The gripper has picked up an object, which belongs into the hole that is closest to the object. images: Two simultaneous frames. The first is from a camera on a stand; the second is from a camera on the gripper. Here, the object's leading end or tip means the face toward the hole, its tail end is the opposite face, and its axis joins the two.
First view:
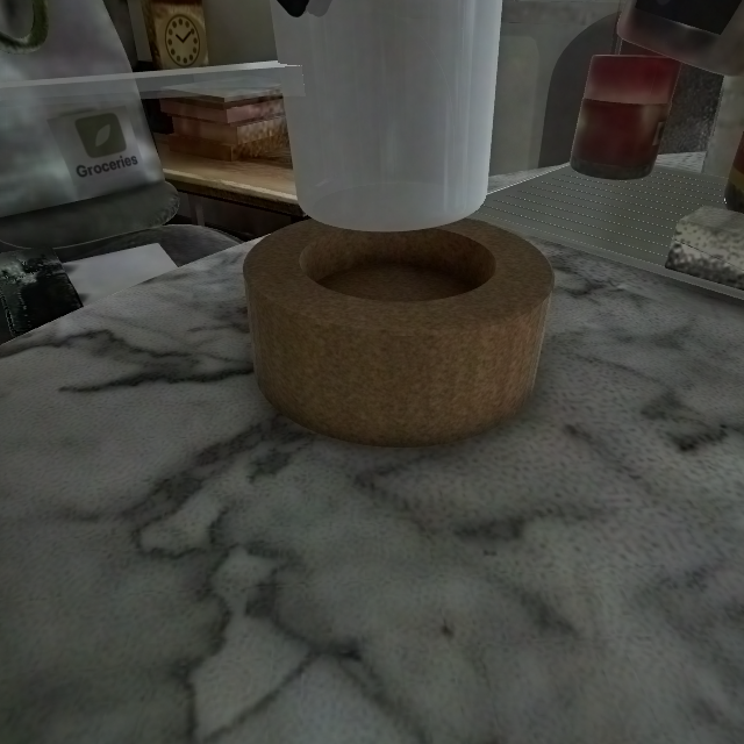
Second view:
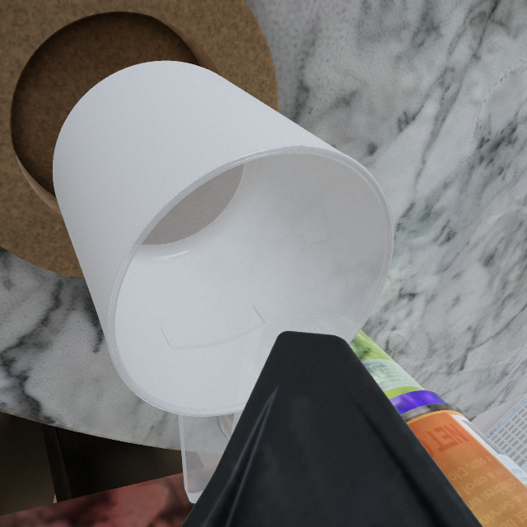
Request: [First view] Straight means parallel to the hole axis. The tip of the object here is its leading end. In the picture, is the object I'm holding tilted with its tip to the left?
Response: No
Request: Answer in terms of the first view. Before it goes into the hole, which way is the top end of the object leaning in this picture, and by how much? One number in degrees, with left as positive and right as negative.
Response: 3°
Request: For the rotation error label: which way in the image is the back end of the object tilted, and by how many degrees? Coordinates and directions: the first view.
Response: Left, 3°
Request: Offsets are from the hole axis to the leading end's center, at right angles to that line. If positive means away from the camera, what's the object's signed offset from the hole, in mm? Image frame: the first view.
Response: -2.9 mm
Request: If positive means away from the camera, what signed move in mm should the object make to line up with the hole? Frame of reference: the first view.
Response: +2.9 mm
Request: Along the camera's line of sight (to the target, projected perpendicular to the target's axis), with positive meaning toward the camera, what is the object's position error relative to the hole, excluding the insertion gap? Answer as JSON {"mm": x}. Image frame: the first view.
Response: {"mm": 2.9}
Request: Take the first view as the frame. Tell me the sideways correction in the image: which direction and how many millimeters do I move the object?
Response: Right, 2.0 mm
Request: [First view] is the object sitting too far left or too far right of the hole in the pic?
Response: too far left
